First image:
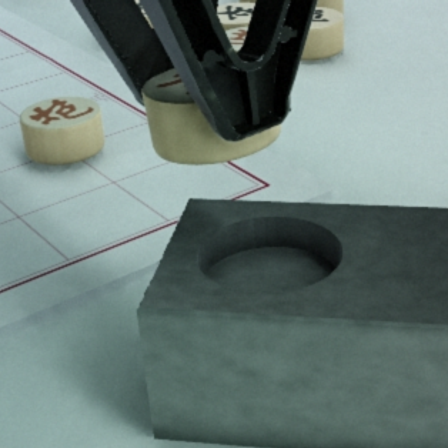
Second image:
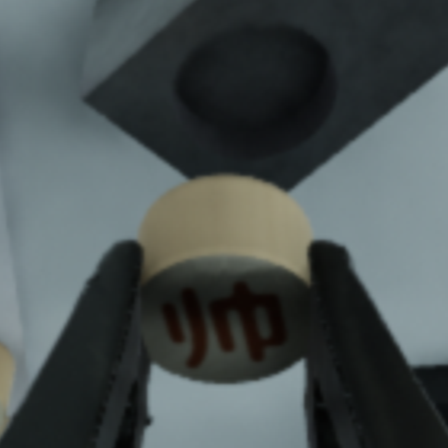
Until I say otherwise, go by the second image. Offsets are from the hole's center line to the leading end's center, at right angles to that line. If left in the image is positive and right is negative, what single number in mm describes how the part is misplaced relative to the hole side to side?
+8.2 mm
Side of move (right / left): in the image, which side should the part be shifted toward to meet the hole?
Right
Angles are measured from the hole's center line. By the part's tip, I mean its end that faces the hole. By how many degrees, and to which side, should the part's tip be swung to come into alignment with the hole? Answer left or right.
5 degrees, left
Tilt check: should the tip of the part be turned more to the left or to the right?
left
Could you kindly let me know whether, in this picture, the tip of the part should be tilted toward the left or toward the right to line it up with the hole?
The tip should be tilted toward the left.
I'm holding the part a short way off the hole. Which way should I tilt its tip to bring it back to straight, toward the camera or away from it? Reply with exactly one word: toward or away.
away
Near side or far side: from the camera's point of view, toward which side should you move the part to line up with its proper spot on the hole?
Near side
